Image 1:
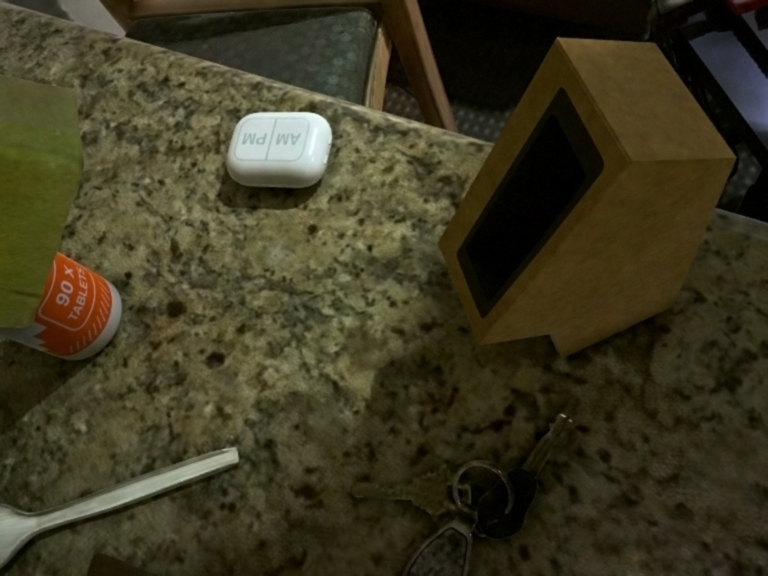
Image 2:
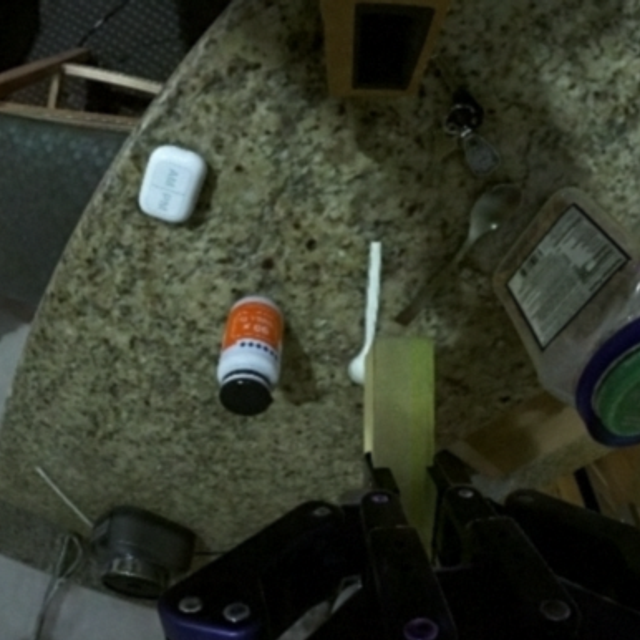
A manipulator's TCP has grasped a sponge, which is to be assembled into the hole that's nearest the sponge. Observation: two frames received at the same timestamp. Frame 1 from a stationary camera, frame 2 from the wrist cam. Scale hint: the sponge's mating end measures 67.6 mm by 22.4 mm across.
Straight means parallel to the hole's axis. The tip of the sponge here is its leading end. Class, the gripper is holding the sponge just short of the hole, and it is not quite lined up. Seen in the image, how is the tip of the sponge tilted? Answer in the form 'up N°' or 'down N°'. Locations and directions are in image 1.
down 9°
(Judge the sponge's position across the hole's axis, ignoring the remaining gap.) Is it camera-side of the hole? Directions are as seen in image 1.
Yes.
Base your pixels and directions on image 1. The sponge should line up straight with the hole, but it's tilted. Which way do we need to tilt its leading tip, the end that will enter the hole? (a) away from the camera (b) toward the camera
b
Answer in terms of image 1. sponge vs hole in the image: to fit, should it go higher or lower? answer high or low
low
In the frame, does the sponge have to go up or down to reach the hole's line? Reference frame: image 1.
It has to go down in the frame.
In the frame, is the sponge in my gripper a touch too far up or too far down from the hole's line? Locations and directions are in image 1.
up
